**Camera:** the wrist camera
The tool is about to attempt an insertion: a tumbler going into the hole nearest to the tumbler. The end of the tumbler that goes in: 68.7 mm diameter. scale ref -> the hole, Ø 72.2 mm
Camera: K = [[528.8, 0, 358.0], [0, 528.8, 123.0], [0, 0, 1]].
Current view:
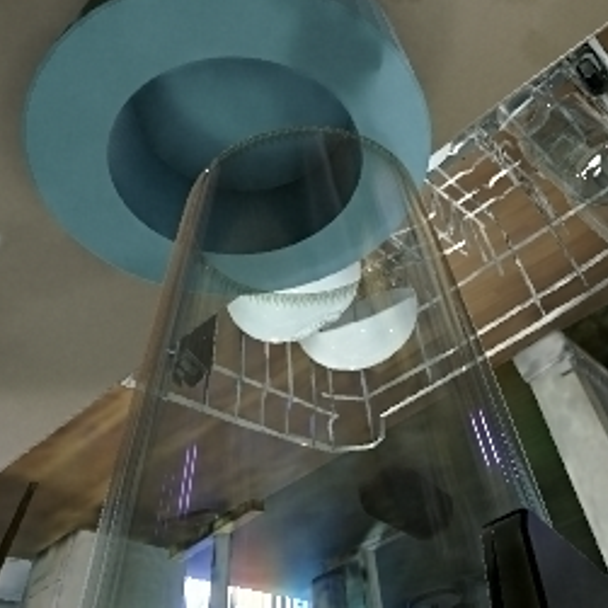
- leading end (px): (305, 220)
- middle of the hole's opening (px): (240, 168)
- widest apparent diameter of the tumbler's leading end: 234 px
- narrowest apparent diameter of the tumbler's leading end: 171 px
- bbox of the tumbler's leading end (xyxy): [186, 124, 418, 296]
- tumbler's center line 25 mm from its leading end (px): (310, 292)
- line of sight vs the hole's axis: 38.4 degrees
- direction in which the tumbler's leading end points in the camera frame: [-0.13, -0.55, 0.83]
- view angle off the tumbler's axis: 43.8 degrees
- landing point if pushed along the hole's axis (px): (303, 188)
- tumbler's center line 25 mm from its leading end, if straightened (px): (310, 292)

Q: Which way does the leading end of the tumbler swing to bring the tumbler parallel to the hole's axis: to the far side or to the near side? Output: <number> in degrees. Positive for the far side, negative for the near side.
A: -0.3

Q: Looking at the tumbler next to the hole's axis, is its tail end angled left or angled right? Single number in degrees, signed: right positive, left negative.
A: -0.2

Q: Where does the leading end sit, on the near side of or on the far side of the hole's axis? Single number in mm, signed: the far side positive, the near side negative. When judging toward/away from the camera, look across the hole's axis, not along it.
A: 7.9

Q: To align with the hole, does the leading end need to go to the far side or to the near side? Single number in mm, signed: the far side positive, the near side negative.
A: -7.9

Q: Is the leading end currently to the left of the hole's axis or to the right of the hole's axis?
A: right

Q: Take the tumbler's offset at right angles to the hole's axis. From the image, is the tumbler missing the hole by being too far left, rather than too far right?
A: No
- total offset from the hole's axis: 20.2 mm
